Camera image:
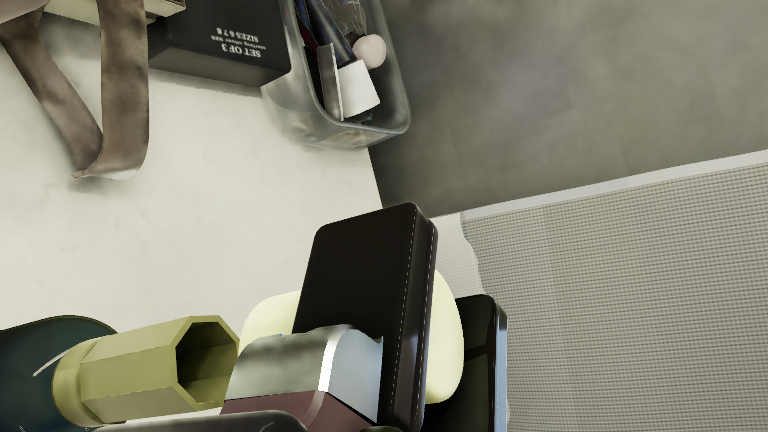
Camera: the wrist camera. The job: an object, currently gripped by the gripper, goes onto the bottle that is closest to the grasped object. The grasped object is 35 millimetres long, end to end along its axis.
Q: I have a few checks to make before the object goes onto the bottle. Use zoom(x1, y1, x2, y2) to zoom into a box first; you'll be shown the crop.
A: zoom(90, 72, 450, 432)
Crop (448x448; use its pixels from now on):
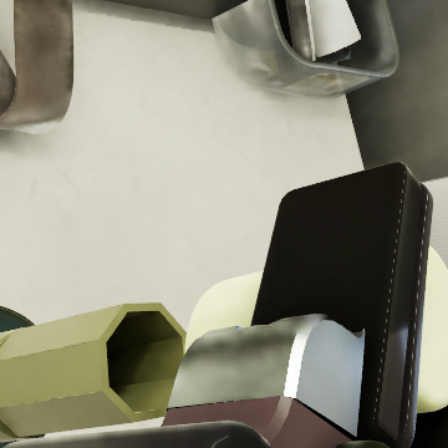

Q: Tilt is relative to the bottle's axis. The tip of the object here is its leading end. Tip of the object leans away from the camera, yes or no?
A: No

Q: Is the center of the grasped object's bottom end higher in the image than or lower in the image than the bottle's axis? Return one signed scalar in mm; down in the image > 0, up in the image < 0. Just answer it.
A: 1.8

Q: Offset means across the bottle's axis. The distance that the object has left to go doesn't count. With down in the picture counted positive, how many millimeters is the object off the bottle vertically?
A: 1.8 mm

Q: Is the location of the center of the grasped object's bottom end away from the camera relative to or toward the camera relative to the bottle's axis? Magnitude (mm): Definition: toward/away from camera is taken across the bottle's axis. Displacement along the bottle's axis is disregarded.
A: 2.3 mm away

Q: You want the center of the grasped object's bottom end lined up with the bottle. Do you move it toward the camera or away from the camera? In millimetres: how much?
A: 2.3 mm toward

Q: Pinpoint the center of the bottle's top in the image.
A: (147, 360)

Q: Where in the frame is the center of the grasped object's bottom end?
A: (235, 356)

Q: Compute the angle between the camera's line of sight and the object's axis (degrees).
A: 51

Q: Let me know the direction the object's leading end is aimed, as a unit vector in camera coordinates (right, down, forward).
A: [-0.86, 0.25, 0.45]

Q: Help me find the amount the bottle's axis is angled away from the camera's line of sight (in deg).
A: 42

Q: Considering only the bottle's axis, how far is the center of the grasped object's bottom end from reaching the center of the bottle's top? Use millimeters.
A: 17.6 mm

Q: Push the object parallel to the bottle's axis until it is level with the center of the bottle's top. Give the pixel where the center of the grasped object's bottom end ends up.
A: (159, 369)

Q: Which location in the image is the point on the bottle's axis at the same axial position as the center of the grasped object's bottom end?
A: (224, 346)
